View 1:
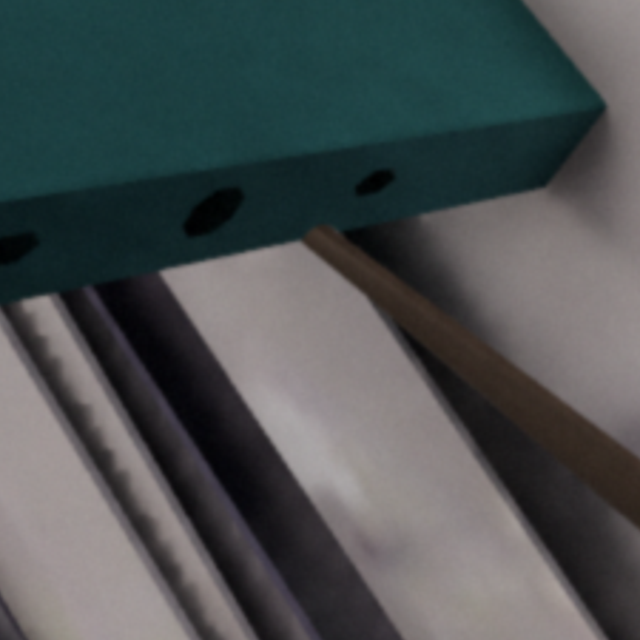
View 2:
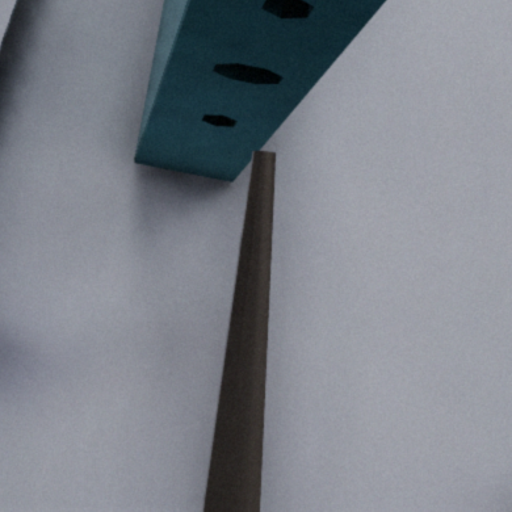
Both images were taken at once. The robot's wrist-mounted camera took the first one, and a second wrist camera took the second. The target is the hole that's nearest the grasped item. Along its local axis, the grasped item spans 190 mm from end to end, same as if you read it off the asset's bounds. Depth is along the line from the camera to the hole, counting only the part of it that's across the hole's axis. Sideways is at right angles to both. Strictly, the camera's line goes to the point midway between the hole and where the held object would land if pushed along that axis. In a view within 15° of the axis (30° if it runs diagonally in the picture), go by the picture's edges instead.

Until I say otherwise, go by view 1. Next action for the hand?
Swing the grasped item's rear end 12.1 deg left and 3.4 deg closer to the camera, pivoting on its leading end. Shift the grasped item 5.3 mm left. Then push it straight in.
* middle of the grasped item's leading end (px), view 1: (315,233)
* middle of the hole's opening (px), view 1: (213,212)
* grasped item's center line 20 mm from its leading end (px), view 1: (490,373)
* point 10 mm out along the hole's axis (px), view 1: (280,297)
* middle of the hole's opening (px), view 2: (247,74)
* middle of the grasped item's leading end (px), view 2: (264,152)
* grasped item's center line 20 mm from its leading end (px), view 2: (246,348)
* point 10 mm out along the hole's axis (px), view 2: (232,168)
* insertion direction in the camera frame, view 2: [0.18, -0.94, 0.28]
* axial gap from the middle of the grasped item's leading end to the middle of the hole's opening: 6.5 mm
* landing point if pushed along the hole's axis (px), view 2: (272,93)
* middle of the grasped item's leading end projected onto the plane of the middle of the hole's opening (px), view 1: (272,179)
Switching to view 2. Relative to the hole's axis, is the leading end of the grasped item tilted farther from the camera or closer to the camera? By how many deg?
12.2 deg closer
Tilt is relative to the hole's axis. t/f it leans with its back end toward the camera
false
